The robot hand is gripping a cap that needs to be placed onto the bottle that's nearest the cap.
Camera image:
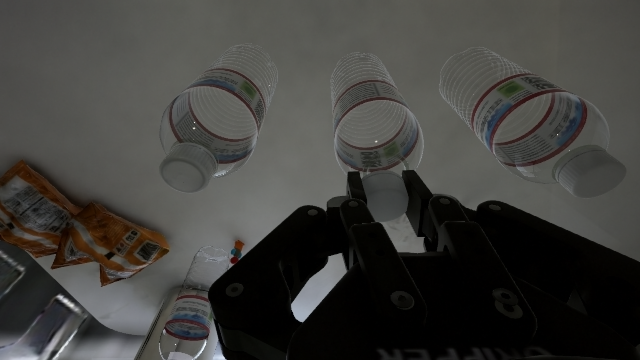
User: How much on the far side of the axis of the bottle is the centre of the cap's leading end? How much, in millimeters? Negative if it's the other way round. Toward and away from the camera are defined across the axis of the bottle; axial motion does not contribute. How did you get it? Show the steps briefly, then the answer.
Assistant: Leading end at [380, 188], bottle at [386, 173]
Gap along the axis ≈ 16.3 mm
Pushed straight on, it lands at [375, 172]
Its miss has a component of 3.5 px to the near side
Scale that way ≈ 1.24 px/mm
Offset = 3.5 / 1.24 = 2.8 mm
Answer: -2.8

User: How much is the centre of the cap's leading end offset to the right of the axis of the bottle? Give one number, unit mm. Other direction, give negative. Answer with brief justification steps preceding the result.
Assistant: Leading end at [380, 188], bottle at [386, 173]
Gap along the axis ≈ 16.3 mm
Pushed straight on, it lands at [375, 172]
Its miss has a component of 9.6 px left
Scale that way ≈ 1.61 px/mm
Offset = 9.6 / 1.61 = 6.0 mm
Answer: -6.0

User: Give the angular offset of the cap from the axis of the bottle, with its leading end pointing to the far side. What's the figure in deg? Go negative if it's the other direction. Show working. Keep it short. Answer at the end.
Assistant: If it were straight, the cap would be seen about 41° from end-on
It's seen about 43° from end-on
Its rear end leans 43 - 41 = 2° to the far side, so its leading end points to the near side
Answer: -2

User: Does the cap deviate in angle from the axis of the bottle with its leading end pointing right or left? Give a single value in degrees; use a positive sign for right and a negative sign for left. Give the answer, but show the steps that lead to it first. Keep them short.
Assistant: Leading end at [380, 188]
10 mm back along its center line: [382, 200]
If it were straight, that would be at [383, 200]
The difference has a component of 0.2 px left
At about 1.81 px/mm, that's 0.2 / 1.81 = 0.1 mm
Its rear end leans asin(0.1 / 10) = 1° that way, so its leading end points right
Answer: +1
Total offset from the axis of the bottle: 6.6 mm
